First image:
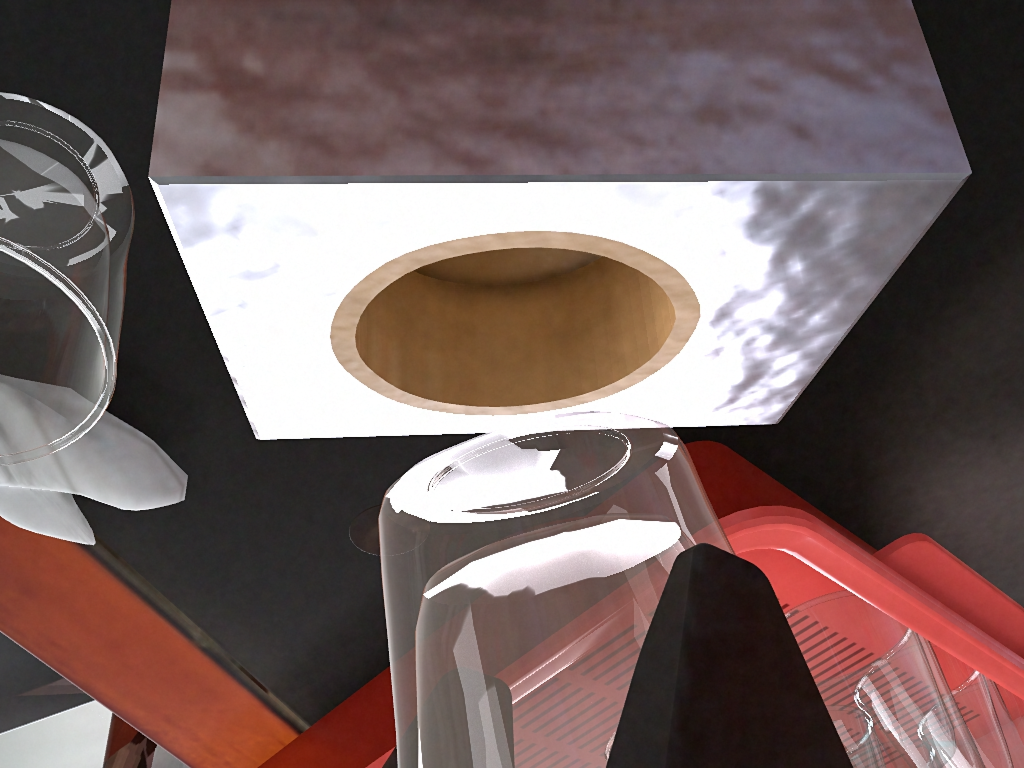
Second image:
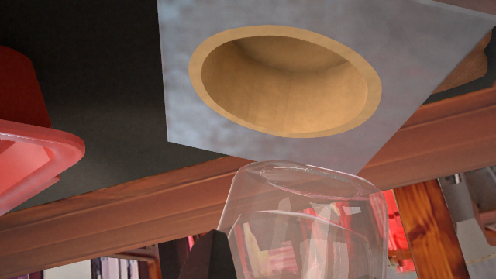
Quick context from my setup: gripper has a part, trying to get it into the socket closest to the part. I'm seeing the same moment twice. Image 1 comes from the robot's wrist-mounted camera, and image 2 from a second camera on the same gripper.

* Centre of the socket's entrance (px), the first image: x=515, y=338
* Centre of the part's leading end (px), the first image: x=533, y=467
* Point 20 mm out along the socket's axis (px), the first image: x=523, y=444
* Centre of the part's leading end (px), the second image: x=311, y=181
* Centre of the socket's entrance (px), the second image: x=282, y=91
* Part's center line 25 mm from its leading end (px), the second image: x=296, y=264
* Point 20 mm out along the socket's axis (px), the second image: x=272, y=144
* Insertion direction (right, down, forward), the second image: [0.18, -0.87, 0.45]
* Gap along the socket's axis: 30 mm
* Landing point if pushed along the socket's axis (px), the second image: x=321, y=100
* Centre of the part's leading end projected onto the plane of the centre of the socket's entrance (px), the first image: x=519, y=297
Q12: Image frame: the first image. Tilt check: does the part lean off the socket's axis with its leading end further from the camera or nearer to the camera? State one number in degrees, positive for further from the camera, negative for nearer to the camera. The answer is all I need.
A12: -2
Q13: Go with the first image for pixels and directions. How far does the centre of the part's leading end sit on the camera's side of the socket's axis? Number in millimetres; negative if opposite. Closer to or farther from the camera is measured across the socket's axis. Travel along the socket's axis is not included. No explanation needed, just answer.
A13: 14
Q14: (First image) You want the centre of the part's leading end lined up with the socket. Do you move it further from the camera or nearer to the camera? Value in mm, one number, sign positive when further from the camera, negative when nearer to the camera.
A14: 14
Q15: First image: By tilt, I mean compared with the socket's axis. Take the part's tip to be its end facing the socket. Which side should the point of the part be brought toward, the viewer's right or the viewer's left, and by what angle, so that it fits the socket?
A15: The viewer's right, 8°
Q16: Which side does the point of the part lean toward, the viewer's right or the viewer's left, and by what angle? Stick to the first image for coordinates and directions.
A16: The viewer's left, 8°
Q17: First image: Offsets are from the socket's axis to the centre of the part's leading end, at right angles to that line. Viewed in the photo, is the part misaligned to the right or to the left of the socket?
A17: Right
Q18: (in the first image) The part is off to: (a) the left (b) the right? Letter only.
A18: b
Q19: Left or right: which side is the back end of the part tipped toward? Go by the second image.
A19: Left
